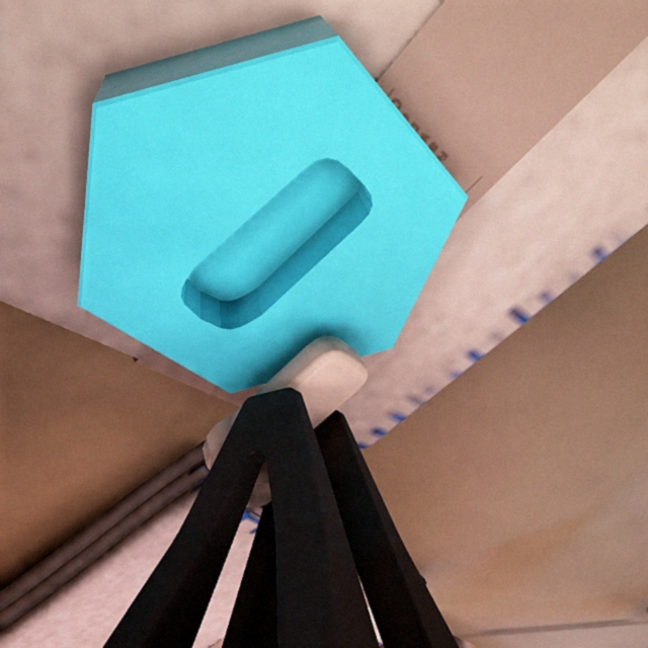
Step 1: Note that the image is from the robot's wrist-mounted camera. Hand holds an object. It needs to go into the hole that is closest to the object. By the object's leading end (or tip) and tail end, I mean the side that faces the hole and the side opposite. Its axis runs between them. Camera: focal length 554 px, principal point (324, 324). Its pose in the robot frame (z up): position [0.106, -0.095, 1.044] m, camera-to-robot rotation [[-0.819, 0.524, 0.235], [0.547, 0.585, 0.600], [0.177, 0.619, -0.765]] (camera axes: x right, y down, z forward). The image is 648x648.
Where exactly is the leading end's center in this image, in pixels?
(278, 400)
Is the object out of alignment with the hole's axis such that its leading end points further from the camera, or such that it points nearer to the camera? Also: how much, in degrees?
1° nearer
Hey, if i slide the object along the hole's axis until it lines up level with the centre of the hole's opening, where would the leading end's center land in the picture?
(276, 384)
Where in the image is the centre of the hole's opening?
(273, 252)
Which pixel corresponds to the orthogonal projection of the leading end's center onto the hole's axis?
(276, 267)
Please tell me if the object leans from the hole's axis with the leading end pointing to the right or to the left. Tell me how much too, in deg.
8° left
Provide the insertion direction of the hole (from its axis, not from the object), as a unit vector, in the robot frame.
[0.00, 0.00, -1.00]
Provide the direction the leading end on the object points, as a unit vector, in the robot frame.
[0.12, -0.08, -0.99]
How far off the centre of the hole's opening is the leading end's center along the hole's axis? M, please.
0.006 m
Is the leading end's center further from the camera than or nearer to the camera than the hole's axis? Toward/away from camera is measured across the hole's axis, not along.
Further
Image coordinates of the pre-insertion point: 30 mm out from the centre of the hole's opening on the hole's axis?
(292, 342)
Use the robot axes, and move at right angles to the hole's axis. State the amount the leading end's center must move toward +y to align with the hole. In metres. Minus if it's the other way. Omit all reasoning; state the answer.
-0.032
